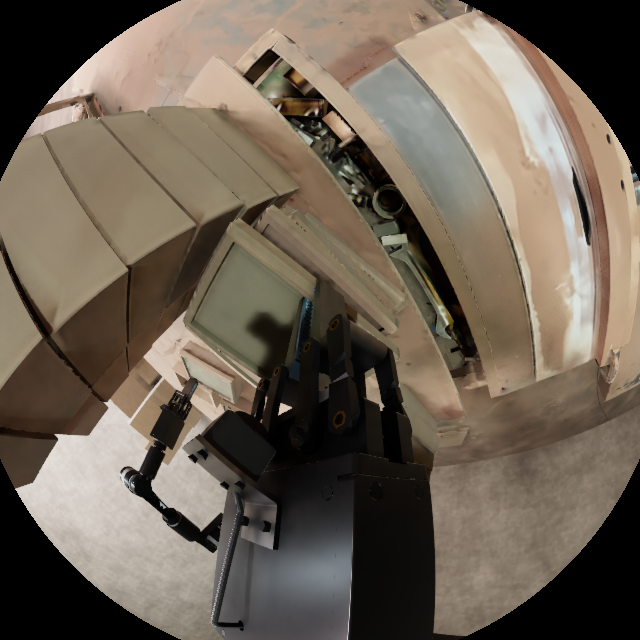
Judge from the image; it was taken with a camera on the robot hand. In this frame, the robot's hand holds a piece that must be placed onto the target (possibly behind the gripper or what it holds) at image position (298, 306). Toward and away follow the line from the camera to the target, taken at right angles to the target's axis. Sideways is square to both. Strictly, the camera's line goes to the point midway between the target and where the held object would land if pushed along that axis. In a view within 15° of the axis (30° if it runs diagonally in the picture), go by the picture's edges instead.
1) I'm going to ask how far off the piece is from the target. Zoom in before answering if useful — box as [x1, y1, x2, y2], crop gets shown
[160, 130, 480, 450]
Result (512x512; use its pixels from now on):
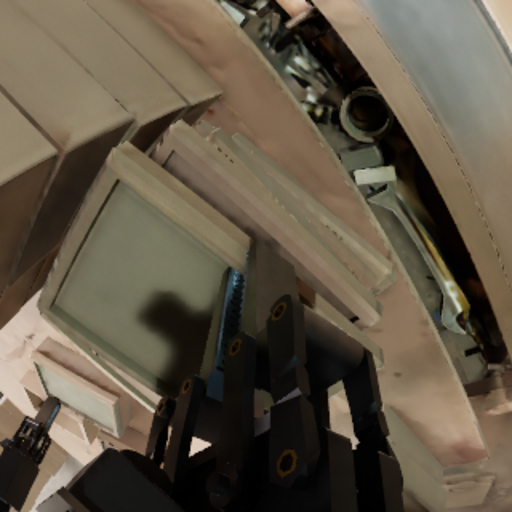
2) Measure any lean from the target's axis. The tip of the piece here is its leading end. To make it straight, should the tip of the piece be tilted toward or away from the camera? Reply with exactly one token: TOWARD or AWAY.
TOWARD
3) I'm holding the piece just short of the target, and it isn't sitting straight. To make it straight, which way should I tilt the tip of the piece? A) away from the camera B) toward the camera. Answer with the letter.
B
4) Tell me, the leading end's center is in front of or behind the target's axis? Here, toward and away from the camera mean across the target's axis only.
in front
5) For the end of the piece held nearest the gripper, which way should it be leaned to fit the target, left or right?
left
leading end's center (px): [196, 322]
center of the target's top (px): [222, 281]
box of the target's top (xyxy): [98, 129, 378, 386]
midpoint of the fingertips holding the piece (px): [258, 273]
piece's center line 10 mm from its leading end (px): [191, 333]
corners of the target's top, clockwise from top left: [169, 129], [378, 321], [260, 386], [98, 251]
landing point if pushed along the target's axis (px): [226, 277]
